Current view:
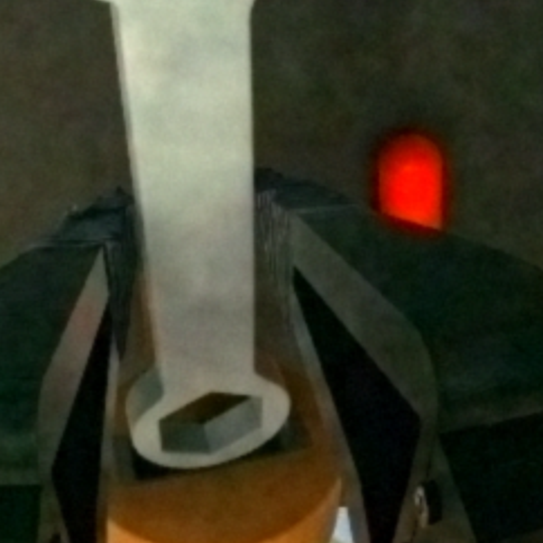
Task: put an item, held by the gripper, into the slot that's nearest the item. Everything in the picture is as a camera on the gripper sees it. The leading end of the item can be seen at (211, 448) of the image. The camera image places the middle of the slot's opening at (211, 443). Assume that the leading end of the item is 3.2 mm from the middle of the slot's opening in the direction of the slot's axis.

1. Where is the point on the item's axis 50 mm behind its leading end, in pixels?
(201, 328)
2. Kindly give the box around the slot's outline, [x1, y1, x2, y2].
[126, 405, 297, 481]
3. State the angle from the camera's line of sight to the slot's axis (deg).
39°
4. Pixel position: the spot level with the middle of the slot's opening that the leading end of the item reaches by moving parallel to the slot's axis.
(211, 456)
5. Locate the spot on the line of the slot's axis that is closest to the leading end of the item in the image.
(210, 435)
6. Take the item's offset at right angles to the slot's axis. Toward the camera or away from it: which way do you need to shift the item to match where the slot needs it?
Away
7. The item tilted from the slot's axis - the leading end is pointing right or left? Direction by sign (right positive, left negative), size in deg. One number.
0
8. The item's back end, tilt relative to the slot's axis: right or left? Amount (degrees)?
0°
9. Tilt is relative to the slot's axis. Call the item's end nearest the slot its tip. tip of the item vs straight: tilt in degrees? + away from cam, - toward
+8°
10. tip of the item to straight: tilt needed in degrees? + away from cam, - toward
-8°
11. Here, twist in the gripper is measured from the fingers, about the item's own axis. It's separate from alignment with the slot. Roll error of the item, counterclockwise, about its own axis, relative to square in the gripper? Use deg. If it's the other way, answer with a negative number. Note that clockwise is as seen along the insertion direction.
8
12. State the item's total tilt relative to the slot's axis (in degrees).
8°
